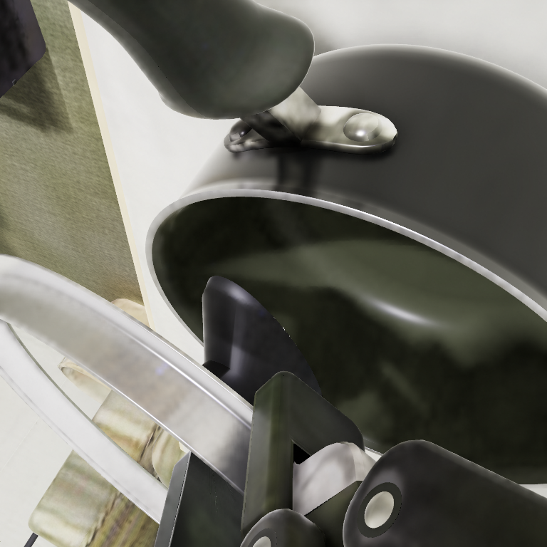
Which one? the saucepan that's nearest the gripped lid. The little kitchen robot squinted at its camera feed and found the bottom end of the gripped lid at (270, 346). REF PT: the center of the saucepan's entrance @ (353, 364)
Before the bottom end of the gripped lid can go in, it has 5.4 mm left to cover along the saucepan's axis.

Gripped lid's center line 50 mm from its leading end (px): (166, 477)
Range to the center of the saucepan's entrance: 19.7 cm
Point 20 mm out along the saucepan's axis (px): (326, 421)
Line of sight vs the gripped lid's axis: 67°
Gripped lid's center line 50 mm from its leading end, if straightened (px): (188, 493)
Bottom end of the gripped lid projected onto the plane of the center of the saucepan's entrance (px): (278, 332)

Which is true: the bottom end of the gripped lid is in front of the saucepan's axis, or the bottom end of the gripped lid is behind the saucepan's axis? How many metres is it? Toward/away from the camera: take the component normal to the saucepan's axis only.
Behind, 0.0049 m

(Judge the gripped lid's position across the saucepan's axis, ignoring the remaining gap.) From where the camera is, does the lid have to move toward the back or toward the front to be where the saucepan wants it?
front

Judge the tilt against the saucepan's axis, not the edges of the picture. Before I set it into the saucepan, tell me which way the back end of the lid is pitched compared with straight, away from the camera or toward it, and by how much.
Toward the camera by 2°

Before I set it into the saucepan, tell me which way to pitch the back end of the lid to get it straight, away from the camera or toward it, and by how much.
Away from the camera by 2°

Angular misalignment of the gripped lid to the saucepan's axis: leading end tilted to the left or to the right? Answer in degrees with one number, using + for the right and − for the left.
9
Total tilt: 9°
